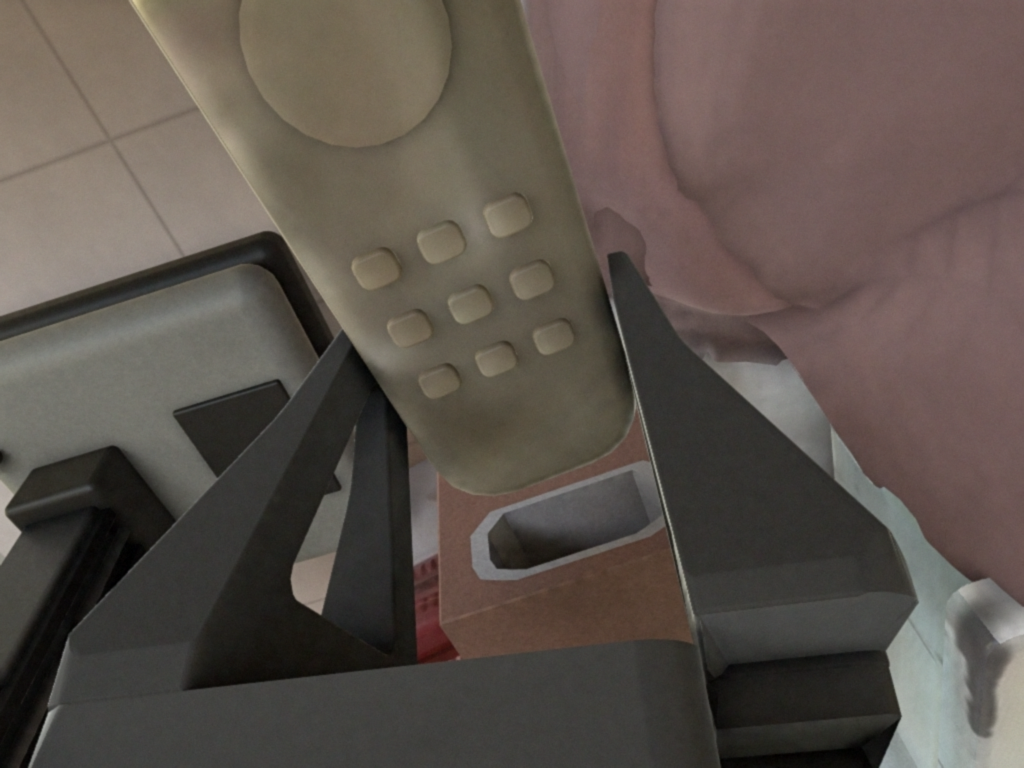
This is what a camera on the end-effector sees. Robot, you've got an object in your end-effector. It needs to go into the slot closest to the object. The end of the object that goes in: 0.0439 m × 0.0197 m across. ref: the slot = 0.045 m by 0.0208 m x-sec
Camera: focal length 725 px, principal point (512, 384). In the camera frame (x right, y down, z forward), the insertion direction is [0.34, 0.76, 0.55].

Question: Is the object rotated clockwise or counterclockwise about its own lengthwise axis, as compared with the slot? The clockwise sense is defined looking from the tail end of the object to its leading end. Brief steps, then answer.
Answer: Across its leading end, its midline runs from (488, 482) to (611, 436)
Matched to the slot, that would run from (488, 480) to (611, 438)
So it's rolled about 2° counterclockwise
Answer: counterclockwise

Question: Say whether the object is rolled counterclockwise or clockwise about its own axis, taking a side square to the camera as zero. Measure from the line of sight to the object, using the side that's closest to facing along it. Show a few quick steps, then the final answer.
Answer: Across its leading end, its midline runs from (488, 482) to (611, 436)
Square to the camera, that would run from (490, 487) to (608, 432)
So it's rolled about 6° clockwise
Answer: clockwise

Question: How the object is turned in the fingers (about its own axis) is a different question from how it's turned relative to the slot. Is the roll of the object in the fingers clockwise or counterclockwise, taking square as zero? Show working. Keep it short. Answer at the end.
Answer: Across its leading end, its midline runs from (488, 482) to (611, 436)
Square in the fingers, that would run from (488, 473) to (613, 445)
So it's rolled about 11° counterclockwise
Answer: counterclockwise

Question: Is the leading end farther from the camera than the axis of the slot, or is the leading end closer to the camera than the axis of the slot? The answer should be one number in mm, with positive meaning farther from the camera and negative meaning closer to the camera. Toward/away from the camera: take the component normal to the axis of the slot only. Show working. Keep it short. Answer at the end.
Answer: Leading end at (549, 459), slot at (573, 520)
Gap along the axis ≈ 30.2 mm
Pushed straight in, it lands at (589, 550)
Its miss has a component of 34.3 px closer to the camera
Scale that way ≈ 3.08 px/mm
Offset = 34.3 / 3.08 = 11.1 mm
Answer: -11.1

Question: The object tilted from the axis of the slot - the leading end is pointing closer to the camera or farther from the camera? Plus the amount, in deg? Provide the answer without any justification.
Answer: 5 degrees farther

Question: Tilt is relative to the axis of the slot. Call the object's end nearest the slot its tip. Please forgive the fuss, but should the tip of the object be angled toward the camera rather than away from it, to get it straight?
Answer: Yes

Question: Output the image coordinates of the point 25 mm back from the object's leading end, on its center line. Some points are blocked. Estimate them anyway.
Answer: (510, 374)

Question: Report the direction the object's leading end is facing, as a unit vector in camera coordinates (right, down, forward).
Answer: [0.33, 0.71, 0.62]

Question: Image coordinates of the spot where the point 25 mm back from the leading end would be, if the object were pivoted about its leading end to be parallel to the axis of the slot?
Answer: (509, 368)

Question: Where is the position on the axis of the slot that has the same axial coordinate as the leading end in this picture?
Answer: (533, 431)

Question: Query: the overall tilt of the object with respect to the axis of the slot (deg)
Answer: 5

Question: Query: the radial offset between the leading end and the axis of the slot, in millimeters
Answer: 11.2
